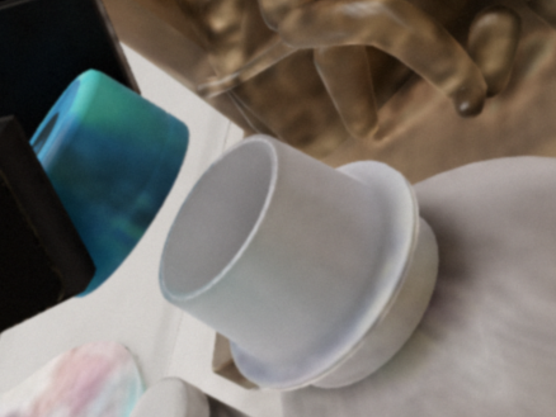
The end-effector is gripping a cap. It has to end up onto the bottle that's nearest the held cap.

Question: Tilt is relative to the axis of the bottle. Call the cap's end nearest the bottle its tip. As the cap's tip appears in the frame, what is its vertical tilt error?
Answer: Tip tilted down
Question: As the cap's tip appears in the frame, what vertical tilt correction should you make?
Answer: Tip tilted up
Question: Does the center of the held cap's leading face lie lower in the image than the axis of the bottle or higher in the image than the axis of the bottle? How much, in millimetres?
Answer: Lower, 5.0 mm
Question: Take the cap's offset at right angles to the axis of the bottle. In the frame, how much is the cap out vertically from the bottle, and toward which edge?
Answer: 5.0 mm, toward the bottom edge
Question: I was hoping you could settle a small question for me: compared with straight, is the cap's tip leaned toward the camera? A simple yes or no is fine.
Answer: Yes
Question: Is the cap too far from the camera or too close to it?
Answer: Too far from the camera, by 19.2 mm.
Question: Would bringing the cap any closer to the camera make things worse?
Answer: No
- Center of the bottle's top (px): (215, 218)
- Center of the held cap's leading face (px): (128, 211)
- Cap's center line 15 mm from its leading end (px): (44, 159)
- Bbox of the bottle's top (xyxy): [158, 133, 281, 305]
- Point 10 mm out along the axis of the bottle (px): (151, 182)
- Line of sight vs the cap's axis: 76°
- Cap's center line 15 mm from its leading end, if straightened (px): (43, 164)
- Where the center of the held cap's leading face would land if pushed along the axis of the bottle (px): (151, 224)
